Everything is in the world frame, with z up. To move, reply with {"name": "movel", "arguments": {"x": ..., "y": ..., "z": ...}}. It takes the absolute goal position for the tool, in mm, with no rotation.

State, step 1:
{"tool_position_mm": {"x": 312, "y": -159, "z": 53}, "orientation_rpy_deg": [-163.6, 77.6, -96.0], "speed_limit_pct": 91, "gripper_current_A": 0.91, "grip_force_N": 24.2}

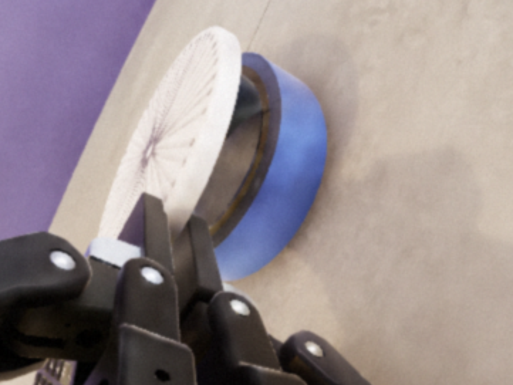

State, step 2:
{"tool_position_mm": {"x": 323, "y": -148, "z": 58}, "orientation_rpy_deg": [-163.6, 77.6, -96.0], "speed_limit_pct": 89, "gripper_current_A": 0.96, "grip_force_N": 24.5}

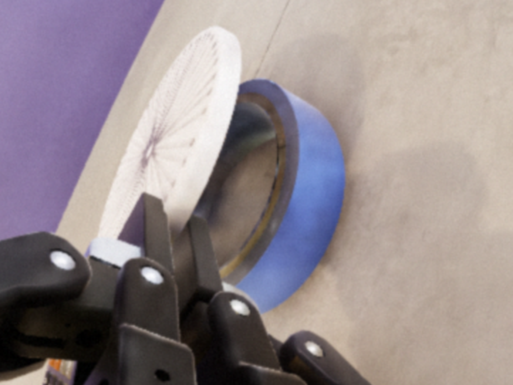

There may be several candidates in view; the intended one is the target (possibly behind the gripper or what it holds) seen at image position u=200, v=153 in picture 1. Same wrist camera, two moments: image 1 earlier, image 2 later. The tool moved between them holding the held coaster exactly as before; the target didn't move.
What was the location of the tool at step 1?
{"x": 312, "y": -159, "z": 53}
